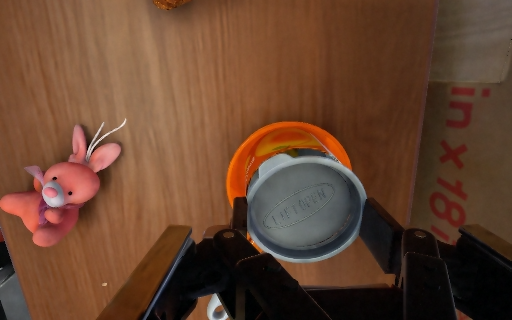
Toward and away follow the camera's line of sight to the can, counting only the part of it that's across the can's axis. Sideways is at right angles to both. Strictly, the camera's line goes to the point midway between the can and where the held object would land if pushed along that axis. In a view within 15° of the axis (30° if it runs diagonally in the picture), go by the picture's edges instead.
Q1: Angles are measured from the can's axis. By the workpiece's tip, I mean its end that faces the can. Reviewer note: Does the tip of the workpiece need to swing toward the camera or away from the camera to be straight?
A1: The tip needs to swing 4° away from the camera.

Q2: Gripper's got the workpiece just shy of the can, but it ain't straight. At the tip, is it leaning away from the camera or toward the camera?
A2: Toward

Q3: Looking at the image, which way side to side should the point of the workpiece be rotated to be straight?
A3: Left

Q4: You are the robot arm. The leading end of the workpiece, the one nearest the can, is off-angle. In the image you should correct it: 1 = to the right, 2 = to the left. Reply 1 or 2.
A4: 2

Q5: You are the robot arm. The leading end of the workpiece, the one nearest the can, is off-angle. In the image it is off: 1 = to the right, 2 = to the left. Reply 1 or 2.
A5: 1
